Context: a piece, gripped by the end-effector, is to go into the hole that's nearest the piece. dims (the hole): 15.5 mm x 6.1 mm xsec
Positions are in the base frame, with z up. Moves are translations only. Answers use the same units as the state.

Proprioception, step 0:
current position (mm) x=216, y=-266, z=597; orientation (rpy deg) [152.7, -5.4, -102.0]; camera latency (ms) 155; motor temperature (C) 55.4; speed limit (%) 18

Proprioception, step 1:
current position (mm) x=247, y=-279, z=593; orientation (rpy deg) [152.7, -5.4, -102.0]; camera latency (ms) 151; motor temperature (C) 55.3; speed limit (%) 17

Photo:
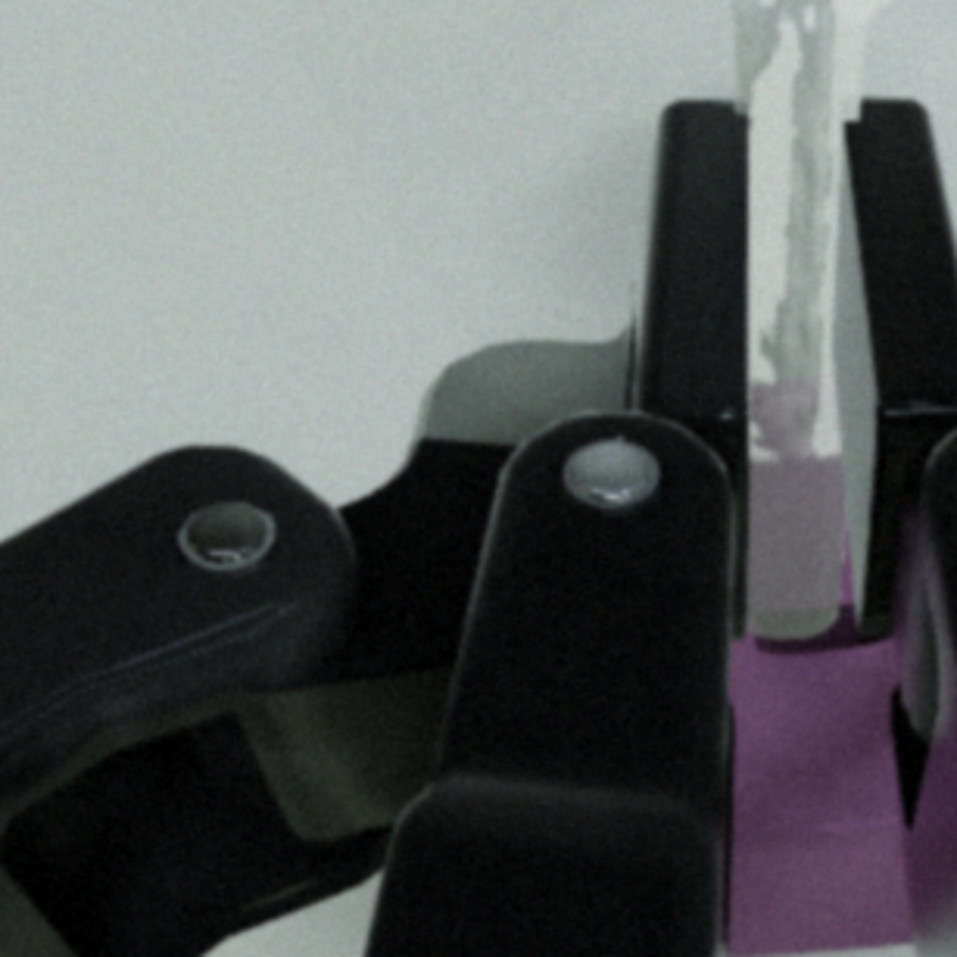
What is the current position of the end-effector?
x=247, y=-279, z=593
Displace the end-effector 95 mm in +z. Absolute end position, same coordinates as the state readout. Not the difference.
x=247, y=-279, z=688
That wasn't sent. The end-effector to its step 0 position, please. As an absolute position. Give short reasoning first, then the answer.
Now at x=247, y=-279, z=593
Move by x=-31, y=13, z=4
x: 247 - 31 = 216
y: -279 + 13 = -266
z: 593 + 4 = 597
So: x=216, y=-266, z=597
